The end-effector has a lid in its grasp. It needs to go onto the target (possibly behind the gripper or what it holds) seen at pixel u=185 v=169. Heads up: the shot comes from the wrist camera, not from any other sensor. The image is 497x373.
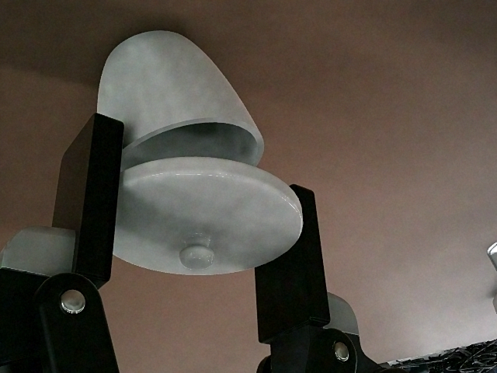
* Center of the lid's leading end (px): [198, 215]
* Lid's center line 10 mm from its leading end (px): [196, 252]
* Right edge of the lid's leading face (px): [301, 209]
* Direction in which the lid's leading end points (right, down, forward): [-0.02, -0.84, 0.54]
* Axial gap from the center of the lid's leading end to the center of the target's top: 0.0138 m
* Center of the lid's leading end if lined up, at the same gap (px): [200, 215]
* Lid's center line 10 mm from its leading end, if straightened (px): [209, 252]

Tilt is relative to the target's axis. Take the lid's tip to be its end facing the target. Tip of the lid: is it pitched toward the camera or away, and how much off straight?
Away, 7°

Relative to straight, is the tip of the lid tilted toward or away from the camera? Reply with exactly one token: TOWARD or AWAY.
AWAY

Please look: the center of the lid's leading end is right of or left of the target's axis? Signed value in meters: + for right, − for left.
-0.0005

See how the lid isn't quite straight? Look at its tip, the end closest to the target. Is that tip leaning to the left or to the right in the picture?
Right

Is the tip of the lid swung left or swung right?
It's swung right.
